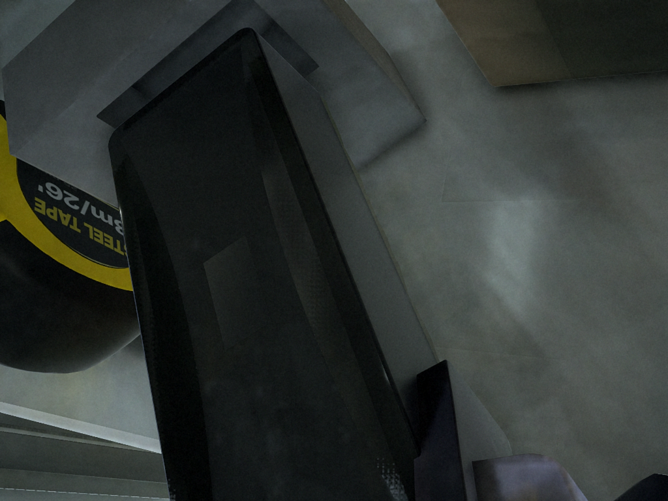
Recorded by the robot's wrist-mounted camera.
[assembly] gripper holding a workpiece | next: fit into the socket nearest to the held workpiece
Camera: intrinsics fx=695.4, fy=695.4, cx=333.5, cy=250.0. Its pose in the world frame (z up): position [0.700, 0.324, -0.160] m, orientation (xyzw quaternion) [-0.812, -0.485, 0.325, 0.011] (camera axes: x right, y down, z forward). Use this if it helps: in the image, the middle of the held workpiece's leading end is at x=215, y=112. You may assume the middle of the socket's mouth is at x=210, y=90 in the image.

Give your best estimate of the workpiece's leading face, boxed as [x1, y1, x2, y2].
[107, 21, 317, 185]
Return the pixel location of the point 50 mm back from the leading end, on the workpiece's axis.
x=264, y=268
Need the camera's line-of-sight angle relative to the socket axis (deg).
42°
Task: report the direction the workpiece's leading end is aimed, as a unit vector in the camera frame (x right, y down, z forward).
[-0.30, -0.78, 0.55]
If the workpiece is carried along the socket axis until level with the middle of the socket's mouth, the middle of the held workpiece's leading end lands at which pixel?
x=213, y=106
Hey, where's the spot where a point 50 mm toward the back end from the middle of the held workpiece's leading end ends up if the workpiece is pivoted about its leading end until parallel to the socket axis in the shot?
x=268, y=268
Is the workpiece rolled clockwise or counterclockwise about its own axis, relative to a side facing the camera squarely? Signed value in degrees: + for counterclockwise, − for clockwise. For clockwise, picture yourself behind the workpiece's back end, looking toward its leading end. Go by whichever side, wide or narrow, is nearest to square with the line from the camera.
28
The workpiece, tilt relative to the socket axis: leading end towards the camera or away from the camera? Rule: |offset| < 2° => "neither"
neither
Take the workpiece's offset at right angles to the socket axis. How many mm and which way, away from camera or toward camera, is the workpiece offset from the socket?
5 mm away from the camera.
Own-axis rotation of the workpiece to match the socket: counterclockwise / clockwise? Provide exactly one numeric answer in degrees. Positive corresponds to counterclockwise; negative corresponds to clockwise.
1
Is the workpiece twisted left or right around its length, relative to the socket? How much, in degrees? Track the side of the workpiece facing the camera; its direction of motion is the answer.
Right, 1°
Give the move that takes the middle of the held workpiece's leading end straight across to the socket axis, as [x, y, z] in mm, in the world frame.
[0.0, 2.9, 4.5]
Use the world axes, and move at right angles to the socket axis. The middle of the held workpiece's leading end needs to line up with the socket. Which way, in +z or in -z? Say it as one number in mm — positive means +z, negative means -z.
4
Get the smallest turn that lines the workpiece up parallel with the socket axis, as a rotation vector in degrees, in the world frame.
[0, 1, 1]
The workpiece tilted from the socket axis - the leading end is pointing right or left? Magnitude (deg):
Right, 1°
